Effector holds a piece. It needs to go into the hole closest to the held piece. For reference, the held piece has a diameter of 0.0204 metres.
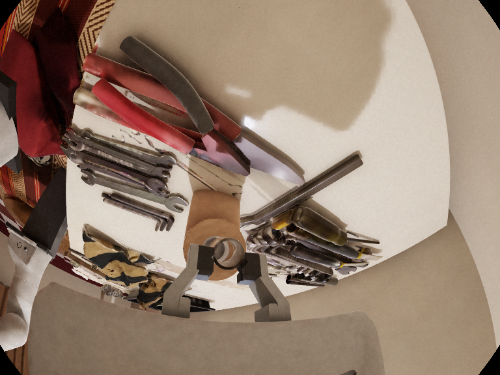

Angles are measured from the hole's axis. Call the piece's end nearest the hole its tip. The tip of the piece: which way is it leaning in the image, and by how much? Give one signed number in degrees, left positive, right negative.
-3.2°
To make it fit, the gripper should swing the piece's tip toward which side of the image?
Left
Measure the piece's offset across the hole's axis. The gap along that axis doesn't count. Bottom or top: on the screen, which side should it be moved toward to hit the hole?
bottom
